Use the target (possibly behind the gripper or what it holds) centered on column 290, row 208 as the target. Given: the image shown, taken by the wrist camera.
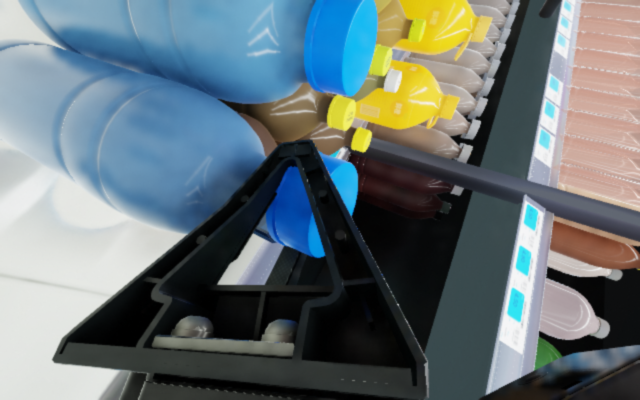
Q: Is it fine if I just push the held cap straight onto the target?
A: No. Tilt the held cap's back end 7 degrees away from the viewer, pivoting on its leading end. Move the held cap 0.0061 m toward the bottom of the picture and 0.0077 m away from the viewer. Then guide it straight on.

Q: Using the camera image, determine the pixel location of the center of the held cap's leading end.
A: x=300, y=197

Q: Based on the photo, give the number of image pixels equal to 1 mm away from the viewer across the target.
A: 0.9

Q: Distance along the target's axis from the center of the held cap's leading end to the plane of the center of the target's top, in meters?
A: 0.0056 m

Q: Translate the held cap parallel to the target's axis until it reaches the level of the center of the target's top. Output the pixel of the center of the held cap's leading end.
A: x=289, y=193

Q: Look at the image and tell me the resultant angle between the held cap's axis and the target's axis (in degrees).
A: 7
